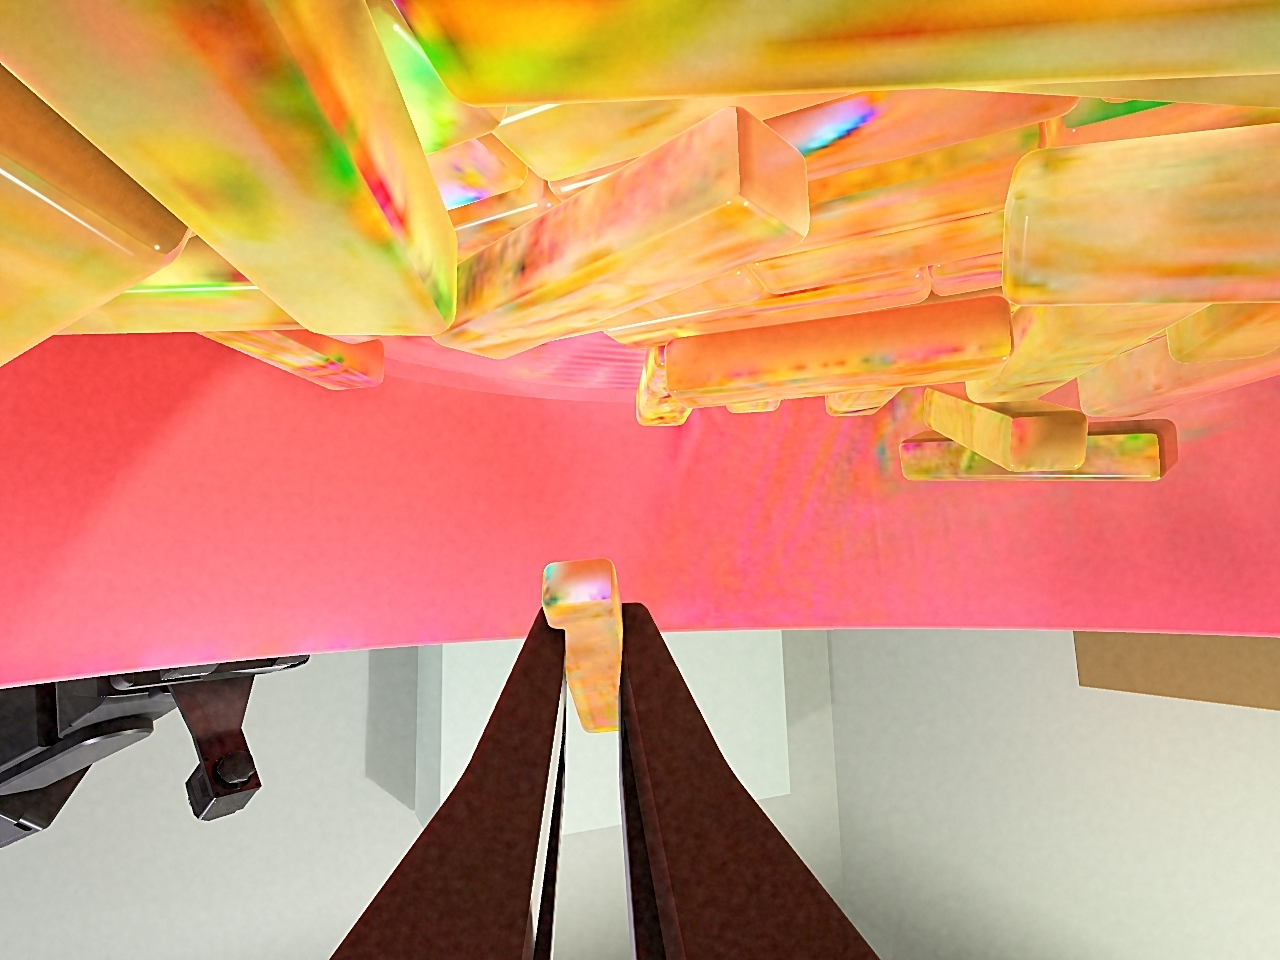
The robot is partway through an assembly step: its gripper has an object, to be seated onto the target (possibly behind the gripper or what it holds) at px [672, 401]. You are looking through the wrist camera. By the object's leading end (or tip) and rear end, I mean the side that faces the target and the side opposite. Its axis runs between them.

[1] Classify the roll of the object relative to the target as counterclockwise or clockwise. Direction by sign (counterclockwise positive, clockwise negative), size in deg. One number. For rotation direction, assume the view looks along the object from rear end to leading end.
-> 8

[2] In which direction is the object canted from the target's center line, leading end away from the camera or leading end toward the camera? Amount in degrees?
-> 35° away

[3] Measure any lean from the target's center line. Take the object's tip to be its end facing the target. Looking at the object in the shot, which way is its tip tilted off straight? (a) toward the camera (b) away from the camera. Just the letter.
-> b

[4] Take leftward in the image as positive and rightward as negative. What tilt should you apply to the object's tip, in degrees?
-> -2°

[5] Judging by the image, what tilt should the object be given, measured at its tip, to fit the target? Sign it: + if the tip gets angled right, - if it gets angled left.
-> 2°

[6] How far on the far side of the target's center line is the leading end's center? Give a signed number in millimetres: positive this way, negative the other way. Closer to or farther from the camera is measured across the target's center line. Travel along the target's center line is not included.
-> -4.6

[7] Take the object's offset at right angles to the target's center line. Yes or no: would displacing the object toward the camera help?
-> No

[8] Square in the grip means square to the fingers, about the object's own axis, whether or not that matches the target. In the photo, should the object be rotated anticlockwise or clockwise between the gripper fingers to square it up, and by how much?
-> It should be rotated 9° clockwise between the fingers.

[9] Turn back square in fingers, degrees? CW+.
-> +9°

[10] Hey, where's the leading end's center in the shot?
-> (595, 632)

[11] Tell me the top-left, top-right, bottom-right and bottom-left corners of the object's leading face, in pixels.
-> (541, 558), (613, 551), (638, 689), (582, 695)

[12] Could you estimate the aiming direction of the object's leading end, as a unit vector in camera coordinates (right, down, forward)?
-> [-0.06, -0.72, 0.69]

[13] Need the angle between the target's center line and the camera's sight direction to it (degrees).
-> 75

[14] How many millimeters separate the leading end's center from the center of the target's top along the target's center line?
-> 35.5 mm

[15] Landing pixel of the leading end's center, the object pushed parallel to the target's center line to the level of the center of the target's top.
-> (591, 395)
